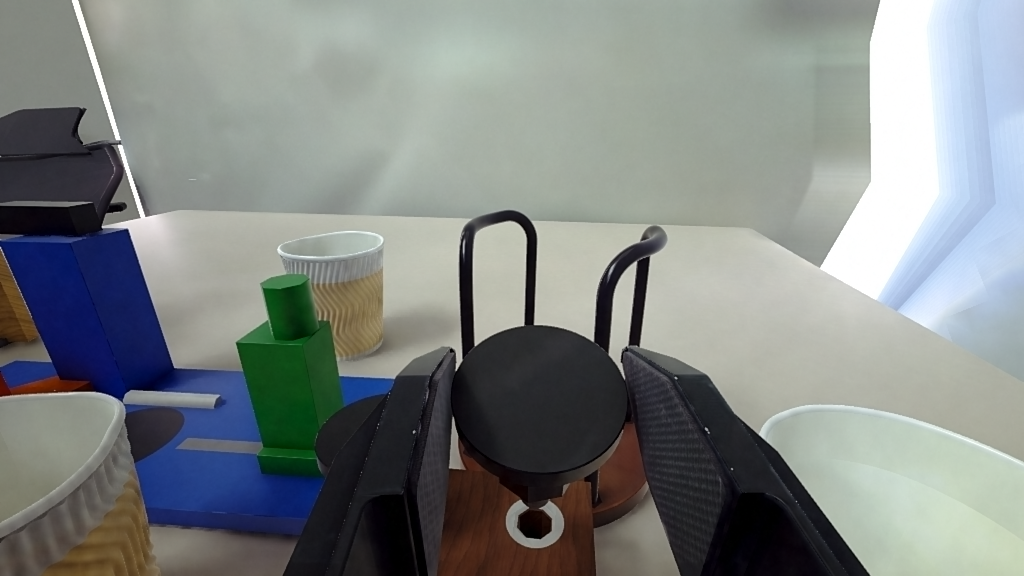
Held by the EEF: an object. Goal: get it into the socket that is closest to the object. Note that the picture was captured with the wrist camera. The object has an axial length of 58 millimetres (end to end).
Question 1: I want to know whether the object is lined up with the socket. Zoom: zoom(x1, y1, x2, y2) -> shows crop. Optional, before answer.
zoom(410, 296, 690, 576)
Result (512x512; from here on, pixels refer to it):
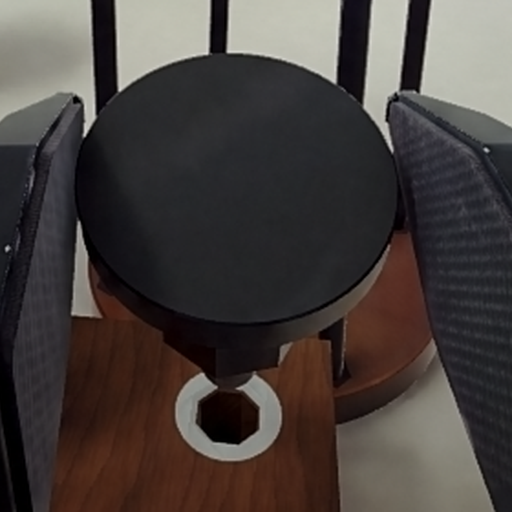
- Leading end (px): (228,368)
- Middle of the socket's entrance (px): (228,411)
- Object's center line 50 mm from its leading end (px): (233,203)
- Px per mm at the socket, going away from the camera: 4.6
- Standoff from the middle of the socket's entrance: 17.4 mm
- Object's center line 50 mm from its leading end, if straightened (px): (234,117)
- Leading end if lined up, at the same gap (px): (230,340)
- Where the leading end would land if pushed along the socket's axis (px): (226,440)

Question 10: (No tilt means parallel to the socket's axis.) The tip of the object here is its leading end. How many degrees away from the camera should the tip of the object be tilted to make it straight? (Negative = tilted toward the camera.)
-20°

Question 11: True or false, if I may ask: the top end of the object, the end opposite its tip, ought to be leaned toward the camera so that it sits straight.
False

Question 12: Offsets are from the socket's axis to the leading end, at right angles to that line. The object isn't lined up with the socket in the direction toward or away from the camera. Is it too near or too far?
Too near
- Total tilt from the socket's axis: 20 degrees
